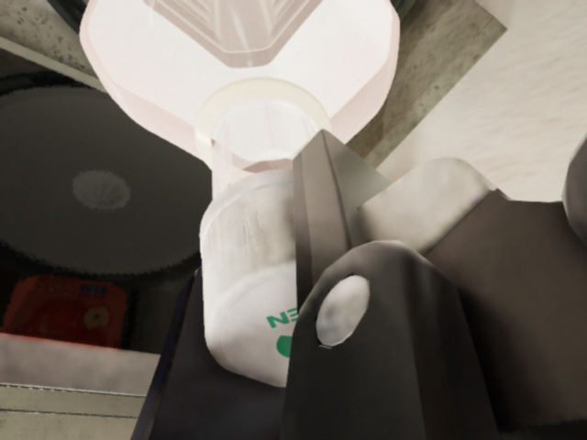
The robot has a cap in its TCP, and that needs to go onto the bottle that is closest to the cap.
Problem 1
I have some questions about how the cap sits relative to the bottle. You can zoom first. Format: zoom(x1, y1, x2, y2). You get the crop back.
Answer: zoom(150, 60, 450, 360)
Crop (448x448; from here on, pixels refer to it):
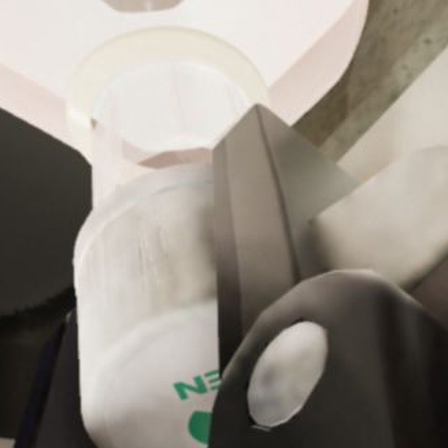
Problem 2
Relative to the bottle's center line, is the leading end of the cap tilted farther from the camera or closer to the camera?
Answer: Farther
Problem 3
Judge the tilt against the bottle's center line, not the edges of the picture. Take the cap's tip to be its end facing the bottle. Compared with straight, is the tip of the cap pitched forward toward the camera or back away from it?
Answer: The tip is pitched back away from the camera.
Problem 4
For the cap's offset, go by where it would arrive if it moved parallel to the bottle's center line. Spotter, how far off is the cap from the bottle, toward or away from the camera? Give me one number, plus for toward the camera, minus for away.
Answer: -1.7 mm
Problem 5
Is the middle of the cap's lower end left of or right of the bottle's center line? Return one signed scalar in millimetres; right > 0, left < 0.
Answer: 0.0
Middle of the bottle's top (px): (188, 208)
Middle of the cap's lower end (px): (197, 264)
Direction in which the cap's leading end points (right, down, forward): [-0.16, -0.60, 0.78]
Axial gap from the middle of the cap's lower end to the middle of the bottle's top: 8.7 mm
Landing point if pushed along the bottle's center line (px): (189, 217)
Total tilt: 9 degrees
